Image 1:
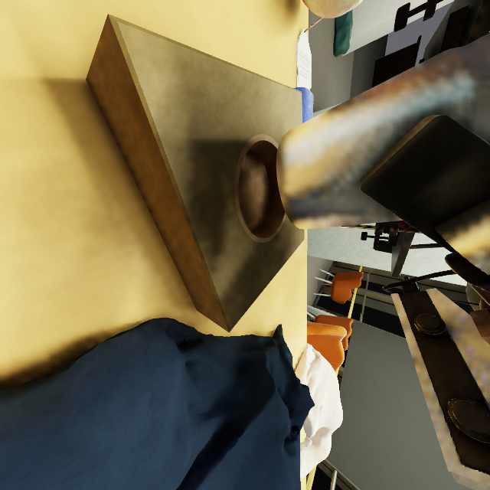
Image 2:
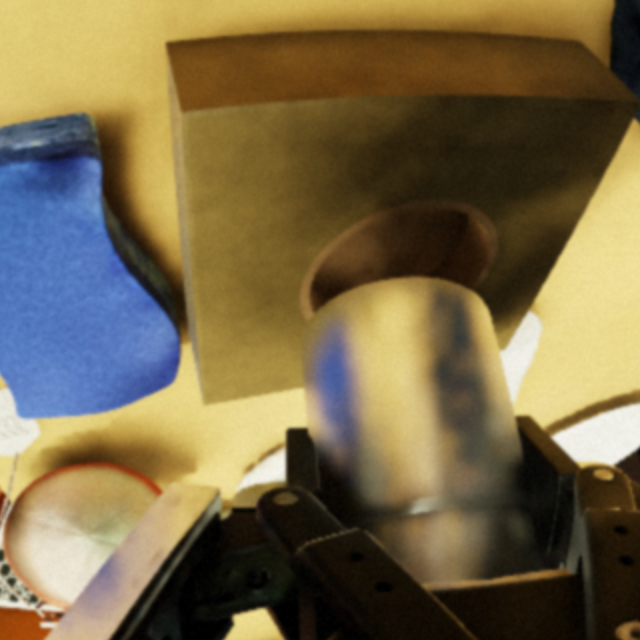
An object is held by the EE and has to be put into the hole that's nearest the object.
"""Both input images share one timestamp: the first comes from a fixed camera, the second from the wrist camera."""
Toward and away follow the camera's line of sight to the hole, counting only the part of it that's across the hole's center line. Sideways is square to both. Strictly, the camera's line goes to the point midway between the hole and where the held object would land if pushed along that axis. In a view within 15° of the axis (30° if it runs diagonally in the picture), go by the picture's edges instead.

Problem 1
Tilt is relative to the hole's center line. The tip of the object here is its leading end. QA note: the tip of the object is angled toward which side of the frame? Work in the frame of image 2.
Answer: Right

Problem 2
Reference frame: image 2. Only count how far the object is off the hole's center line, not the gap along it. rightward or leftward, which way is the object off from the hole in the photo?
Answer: leftward

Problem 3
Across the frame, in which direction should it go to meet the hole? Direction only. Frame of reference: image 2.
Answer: right

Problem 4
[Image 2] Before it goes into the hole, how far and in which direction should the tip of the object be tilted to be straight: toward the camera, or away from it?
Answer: 5° away from the camera

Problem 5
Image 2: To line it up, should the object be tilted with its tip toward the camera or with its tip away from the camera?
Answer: Tilt it 5° with its tip away from the camera.
